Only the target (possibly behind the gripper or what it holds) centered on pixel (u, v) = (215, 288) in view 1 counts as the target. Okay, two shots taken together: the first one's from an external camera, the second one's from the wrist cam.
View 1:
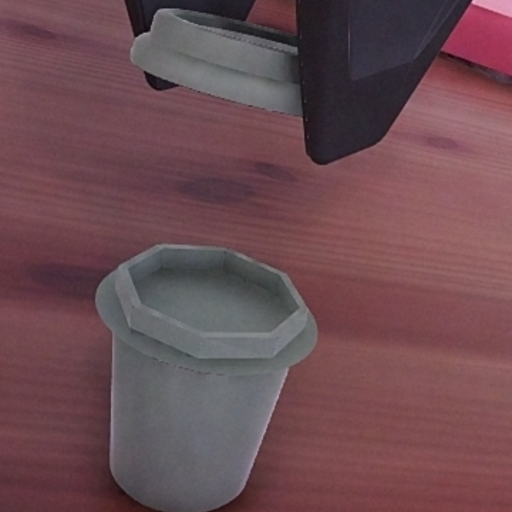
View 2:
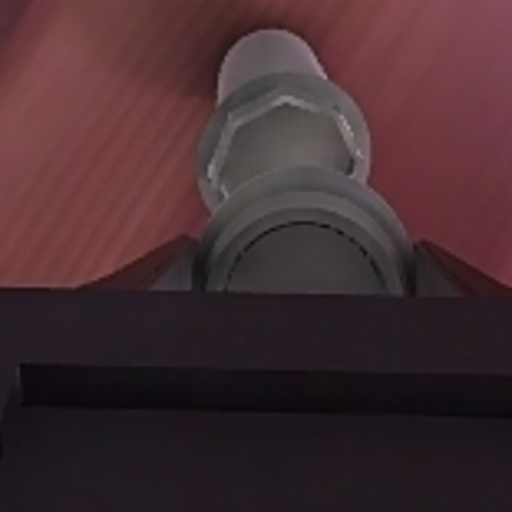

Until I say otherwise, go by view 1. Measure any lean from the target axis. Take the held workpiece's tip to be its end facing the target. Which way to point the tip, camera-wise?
Away from the camera.
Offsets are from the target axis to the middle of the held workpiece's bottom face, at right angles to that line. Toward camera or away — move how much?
2.2 mm toward the camera.
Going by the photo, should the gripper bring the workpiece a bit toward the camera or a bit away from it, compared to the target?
A bit toward the camera, 2.2 mm.
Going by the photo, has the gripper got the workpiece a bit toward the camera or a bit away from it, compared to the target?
A bit away from the camera, 2.2 mm.
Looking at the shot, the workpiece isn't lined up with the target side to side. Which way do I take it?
Left
